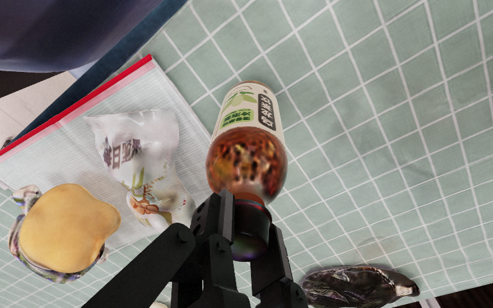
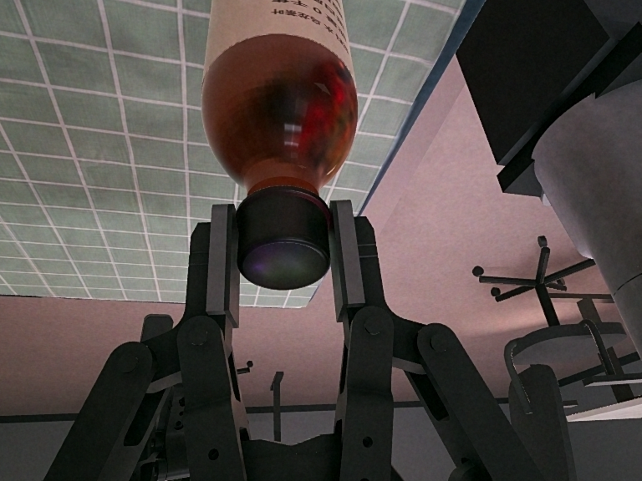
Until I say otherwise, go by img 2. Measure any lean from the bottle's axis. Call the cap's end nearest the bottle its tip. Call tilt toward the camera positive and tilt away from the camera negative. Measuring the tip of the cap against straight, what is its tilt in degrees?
-7.4°
